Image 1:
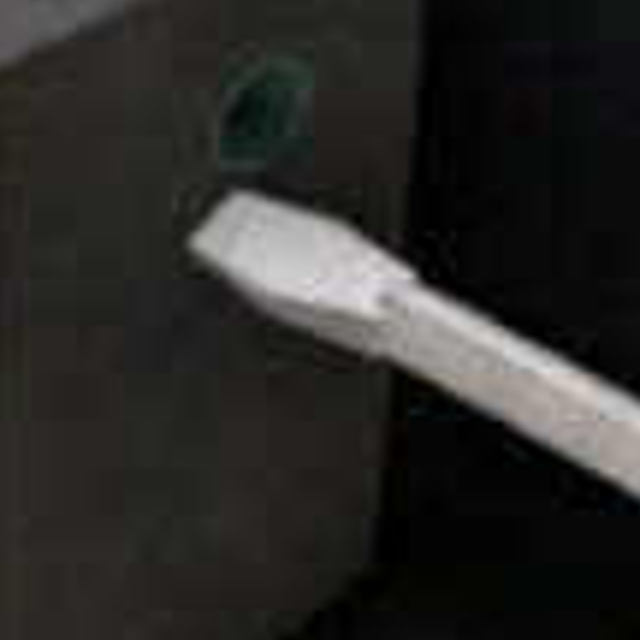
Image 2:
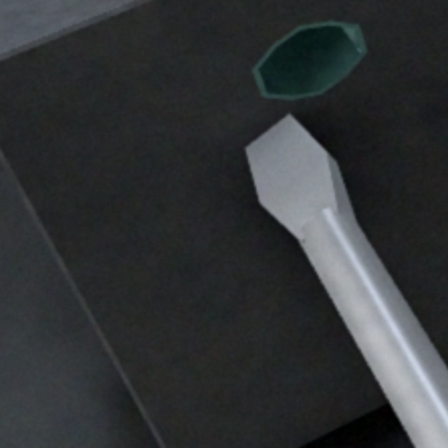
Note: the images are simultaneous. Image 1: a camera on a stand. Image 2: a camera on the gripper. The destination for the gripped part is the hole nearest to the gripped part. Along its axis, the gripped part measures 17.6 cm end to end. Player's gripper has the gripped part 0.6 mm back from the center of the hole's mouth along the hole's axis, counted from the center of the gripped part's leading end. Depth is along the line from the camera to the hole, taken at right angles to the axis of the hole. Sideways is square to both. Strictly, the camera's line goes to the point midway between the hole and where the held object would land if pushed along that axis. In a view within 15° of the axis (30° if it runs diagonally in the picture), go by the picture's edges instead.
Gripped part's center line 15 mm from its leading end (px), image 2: (335, 244)
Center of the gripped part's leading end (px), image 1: (213, 220)
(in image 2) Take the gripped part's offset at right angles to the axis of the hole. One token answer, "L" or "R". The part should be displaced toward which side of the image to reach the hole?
R
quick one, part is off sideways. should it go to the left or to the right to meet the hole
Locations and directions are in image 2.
to the right
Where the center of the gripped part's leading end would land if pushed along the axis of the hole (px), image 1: (205, 217)
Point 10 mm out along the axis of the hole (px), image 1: (391, 158)
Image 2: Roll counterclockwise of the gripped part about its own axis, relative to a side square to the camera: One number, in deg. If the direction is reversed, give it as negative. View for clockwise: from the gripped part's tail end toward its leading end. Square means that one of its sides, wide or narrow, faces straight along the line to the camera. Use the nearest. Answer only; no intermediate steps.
11
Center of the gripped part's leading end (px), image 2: (269, 133)
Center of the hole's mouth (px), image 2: (310, 60)
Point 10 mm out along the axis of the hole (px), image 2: (348, 116)
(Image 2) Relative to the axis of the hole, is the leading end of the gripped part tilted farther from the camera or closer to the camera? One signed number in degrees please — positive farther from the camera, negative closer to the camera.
-10
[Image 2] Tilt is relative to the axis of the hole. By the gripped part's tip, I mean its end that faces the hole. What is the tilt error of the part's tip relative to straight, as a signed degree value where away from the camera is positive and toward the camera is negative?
-10°
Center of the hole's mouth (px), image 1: (261, 115)
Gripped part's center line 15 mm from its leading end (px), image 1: (409, 323)
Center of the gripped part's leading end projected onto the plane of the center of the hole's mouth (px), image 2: (267, 129)
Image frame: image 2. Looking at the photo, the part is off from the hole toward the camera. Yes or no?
No
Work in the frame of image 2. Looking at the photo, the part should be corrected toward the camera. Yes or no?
Yes
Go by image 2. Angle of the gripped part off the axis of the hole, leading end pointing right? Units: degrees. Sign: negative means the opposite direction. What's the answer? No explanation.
-1
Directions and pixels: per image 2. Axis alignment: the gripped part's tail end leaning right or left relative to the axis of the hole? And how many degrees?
1° right
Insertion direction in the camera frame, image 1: [-0.79, -0.40, 0.46]
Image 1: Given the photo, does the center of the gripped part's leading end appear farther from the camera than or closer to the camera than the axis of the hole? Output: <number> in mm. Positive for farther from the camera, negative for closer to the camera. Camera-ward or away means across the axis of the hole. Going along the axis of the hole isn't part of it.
-2.4
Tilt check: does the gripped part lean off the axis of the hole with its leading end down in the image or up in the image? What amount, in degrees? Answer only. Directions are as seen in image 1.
7° up
